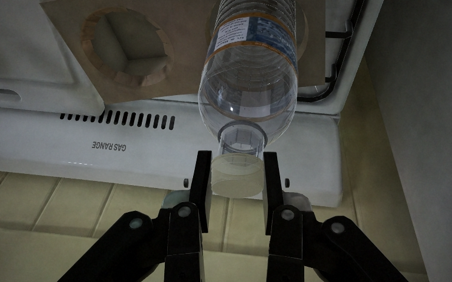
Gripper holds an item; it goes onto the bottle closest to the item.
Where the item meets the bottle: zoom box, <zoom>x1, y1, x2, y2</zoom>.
<zoom>190, 100, 290, 200</zoom>
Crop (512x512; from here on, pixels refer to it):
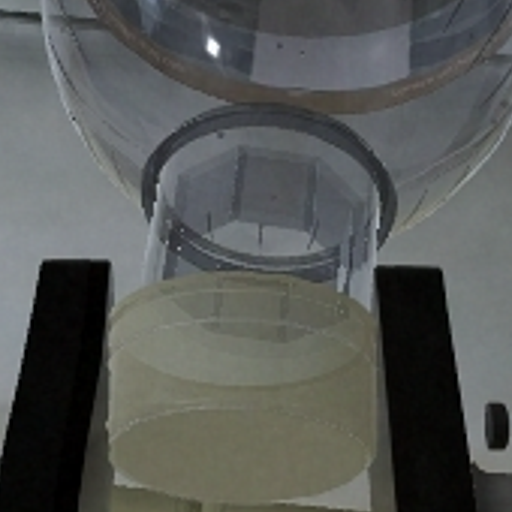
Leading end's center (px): (241, 335)
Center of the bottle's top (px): (258, 280)
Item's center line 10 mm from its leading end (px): (239, 428)
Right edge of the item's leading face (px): (379, 341)
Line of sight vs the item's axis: 64.3°
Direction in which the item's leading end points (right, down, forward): [0.04, -0.87, 0.50]
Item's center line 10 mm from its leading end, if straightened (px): (231, 417)
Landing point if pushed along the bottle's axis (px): (251, 253)

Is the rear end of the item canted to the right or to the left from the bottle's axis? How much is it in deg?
Right, 5.0°

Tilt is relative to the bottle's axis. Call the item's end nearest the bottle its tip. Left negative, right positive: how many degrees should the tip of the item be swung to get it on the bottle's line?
5.0°

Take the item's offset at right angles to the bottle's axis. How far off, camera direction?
4.3 mm too close to the camera.

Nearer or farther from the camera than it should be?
nearer

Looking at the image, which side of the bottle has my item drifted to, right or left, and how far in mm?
Left, 1.1 mm

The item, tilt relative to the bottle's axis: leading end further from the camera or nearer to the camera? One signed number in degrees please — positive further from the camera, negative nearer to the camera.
-11.5

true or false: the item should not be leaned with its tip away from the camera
false
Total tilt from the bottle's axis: 12.5°
